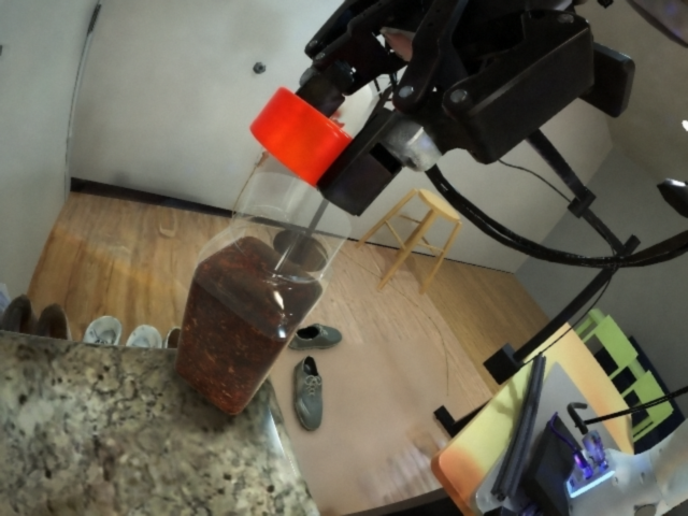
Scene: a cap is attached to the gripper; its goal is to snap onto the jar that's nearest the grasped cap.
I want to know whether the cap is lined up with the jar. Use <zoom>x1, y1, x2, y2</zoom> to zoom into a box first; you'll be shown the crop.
<zoom>150, 50, 400, 300</zoom>
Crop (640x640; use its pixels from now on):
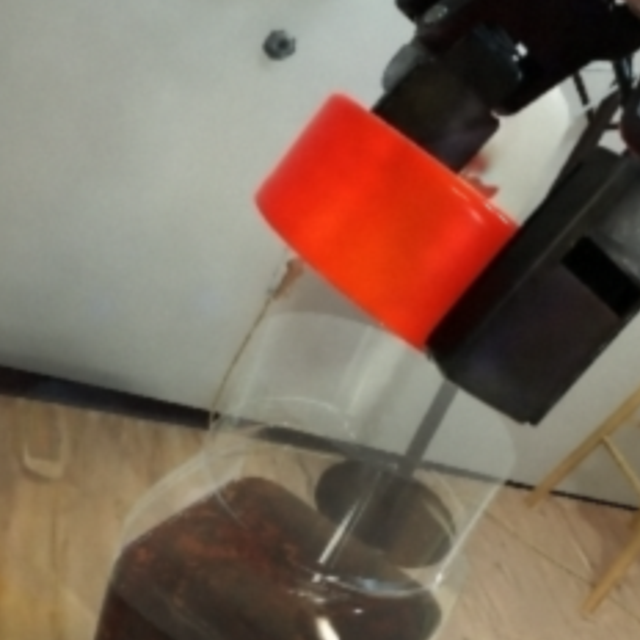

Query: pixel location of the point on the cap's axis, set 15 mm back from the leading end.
(443, 221)

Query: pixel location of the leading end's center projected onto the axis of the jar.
(425, 321)

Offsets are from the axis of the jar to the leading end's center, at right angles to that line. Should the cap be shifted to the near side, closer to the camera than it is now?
Yes

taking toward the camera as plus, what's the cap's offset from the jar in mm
-5.6 mm

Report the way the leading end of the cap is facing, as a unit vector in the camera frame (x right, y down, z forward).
[-0.63, 0.71, 0.31]

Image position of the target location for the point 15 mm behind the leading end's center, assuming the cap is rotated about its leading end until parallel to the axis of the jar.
(428, 213)

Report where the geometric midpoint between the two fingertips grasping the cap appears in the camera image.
(380, 311)

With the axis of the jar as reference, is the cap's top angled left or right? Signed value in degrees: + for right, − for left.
+10.3

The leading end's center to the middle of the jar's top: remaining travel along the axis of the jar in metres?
0.0140 m

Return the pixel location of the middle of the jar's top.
(388, 390)

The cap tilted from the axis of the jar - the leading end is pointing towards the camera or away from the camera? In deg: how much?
9.1° towards

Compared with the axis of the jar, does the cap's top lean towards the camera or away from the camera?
Away

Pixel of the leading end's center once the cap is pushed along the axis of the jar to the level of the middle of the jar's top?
(354, 358)

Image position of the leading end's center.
(388, 290)

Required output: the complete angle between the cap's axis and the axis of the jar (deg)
13.7
